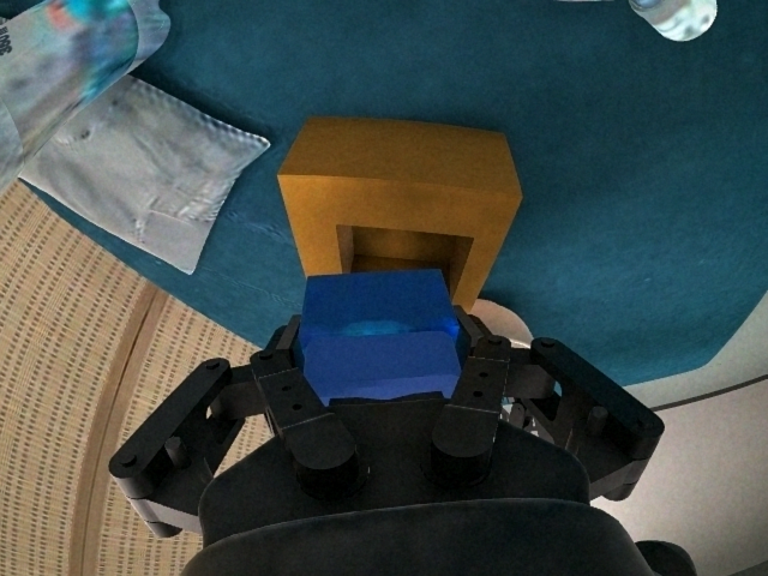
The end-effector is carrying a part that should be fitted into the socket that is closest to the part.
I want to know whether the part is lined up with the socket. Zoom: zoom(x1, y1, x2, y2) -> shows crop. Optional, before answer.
zoom(260, 170, 540, 450)
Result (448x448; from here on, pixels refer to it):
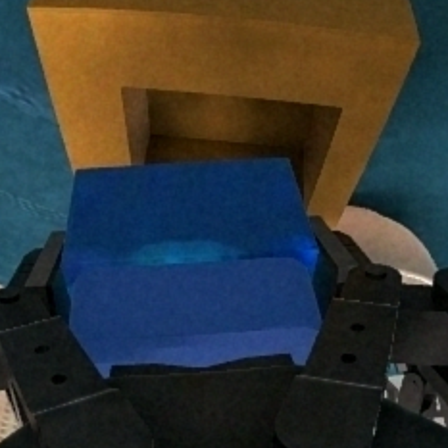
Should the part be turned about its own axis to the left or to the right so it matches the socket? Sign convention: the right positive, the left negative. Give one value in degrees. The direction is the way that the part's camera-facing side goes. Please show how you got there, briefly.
Across its leading end, its midline runs from (89, 245) to (280, 234)
Matched to the socket, that would run from (89, 243) to (280, 237)
So it's rolled about 2° to the left
So: +2
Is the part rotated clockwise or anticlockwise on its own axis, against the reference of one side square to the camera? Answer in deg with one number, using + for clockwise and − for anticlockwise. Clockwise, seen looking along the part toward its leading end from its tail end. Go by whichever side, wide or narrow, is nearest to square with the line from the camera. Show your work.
Across its leading end, its midline runs from (89, 245) to (280, 234)
Square to the camera, that would run from (90, 247) to (280, 233)
So it's rolled about 1° clockwise
So: +1
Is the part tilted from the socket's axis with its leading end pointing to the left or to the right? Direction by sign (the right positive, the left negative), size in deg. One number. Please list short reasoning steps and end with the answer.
Leading end at (185, 240)
30 mm back along its center line: (191, 314)
If it were straight, that would be at (174, 328)
The difference has a component of 15.7 px to the right
At about 3.42 px/mm, that's 15.7 / 3.42 = 4.6 mm
Its tail end leans asin(4.6 / 30) = 9° that way, so its leading end points to the left
So: -9
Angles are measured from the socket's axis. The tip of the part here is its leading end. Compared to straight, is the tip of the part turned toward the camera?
No
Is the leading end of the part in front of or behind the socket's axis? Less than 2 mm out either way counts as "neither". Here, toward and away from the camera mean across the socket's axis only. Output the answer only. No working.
behind
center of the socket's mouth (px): (225, 161)
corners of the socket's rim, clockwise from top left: (120, 86), (344, 107), (303, 218), (136, 202)
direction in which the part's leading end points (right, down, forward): [-0.07, -0.64, 0.77]
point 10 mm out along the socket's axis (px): (223, 186)
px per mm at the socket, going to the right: 2.9
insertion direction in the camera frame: [0.10, -0.84, 0.53]
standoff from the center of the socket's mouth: 28.5 mm
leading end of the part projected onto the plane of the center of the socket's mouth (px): (194, 168)
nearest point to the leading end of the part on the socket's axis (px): (218, 235)
